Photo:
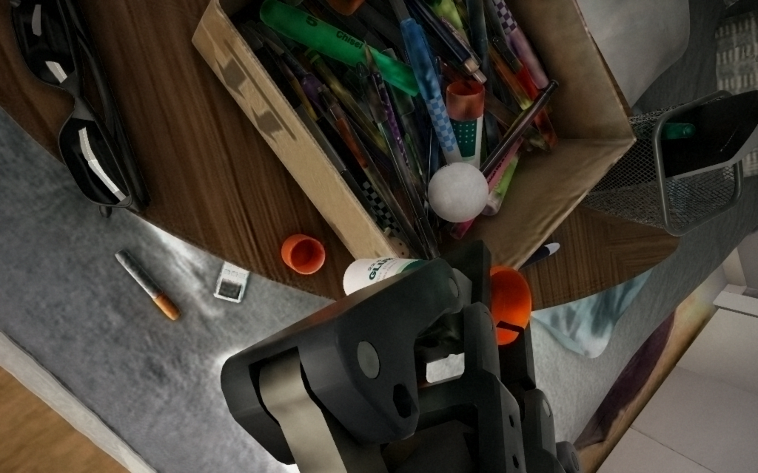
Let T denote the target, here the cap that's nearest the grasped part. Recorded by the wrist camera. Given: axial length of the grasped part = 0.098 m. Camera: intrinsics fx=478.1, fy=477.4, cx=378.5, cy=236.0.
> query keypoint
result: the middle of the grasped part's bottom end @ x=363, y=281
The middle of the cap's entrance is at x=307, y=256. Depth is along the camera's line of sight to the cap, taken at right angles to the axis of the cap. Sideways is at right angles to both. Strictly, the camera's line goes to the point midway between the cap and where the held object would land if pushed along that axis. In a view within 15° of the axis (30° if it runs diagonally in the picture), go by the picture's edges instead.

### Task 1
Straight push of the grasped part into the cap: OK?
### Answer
No. Swing the grasped part's tail end 8° down in the image, pivoting on its leading end. Shift the grasped part 0.003 m down in the image and 0.003 m farther from the camera. Then push it straight in.
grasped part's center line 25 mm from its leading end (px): x=389, y=285
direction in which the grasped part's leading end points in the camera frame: [-0.51, 0.00, 0.86]
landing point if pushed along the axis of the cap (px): x=305, y=250
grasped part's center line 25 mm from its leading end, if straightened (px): x=385, y=292
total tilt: 9°
